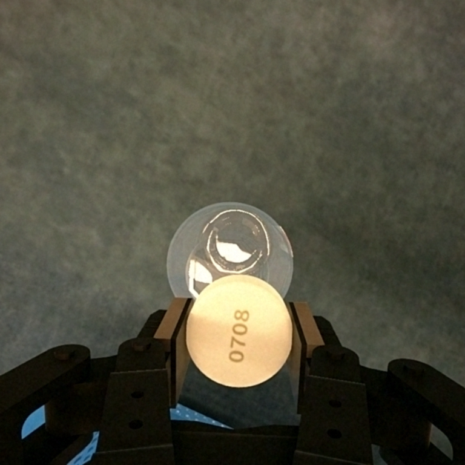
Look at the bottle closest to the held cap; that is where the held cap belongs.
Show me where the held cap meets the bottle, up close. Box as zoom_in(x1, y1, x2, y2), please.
zoom_in(90, 175, 380, 465)
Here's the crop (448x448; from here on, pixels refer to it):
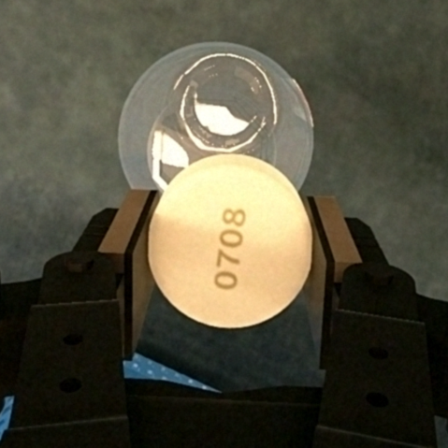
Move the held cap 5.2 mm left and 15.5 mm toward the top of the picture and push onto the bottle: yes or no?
Yes. It's already straight, so go ahead.
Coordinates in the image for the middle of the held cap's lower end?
[230, 226]
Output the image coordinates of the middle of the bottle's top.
[210, 157]
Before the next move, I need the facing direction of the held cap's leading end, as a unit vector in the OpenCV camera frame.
[0.03, -0.07, 1.00]
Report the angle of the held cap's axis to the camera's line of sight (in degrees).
16°
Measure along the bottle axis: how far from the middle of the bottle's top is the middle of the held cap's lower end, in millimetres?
Unclear when looking along the axis: about 0 to 17 mm. A look from the side would settle it.
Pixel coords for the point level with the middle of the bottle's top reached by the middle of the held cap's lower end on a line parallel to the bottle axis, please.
[231, 218]
